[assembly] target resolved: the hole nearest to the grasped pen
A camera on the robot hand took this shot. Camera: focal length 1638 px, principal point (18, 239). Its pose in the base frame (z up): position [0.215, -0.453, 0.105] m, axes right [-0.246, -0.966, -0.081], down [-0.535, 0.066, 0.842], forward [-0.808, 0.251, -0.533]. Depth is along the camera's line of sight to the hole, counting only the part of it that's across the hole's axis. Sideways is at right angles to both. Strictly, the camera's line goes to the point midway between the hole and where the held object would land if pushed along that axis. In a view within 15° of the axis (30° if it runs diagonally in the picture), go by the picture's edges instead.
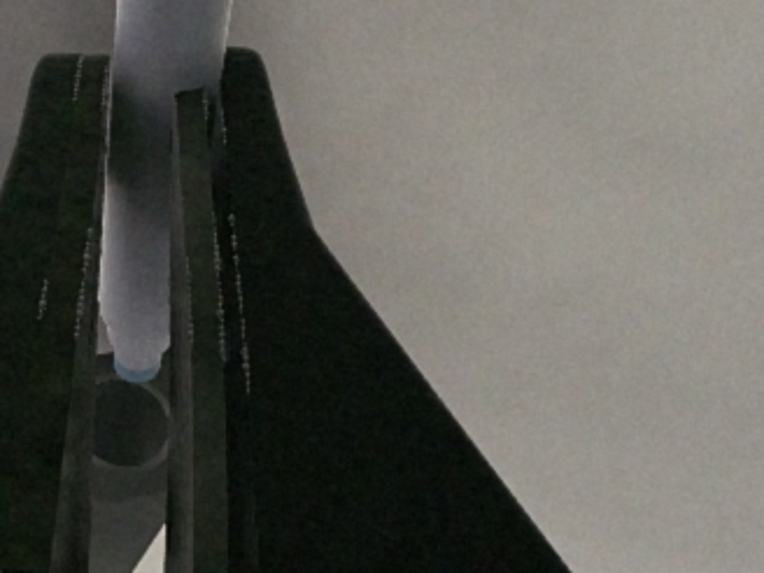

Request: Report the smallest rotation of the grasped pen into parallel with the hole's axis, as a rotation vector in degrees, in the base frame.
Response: [-1, -1, -10]

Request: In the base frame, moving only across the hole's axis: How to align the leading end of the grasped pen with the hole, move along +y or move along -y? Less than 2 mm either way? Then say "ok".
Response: ok

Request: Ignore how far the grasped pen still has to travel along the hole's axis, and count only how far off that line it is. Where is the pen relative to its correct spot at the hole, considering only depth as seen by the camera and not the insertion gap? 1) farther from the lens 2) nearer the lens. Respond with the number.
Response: 1

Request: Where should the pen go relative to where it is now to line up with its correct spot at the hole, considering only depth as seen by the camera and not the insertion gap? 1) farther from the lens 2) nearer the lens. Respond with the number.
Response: 2

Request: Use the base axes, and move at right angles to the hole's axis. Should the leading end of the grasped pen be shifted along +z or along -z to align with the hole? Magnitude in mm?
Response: +z, 3.6 mm

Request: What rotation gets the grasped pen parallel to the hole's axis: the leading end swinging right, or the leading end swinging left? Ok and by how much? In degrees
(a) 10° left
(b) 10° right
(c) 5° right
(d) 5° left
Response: a

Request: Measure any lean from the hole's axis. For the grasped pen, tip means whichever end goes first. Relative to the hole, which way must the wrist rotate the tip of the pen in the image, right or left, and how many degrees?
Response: Left, 10 degrees

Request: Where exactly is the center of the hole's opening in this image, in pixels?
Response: (122, 422)

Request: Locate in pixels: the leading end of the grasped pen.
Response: (135, 380)

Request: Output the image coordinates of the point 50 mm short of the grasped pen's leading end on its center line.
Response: (164, 98)

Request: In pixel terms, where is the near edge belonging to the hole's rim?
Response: (102, 460)

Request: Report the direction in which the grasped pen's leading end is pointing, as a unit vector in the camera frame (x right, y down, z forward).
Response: [0.01, 0.55, 0.83]

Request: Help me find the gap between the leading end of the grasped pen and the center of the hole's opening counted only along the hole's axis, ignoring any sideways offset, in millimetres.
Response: 3.6 mm

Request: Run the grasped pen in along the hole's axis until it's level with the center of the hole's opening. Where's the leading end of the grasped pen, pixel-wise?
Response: (127, 394)
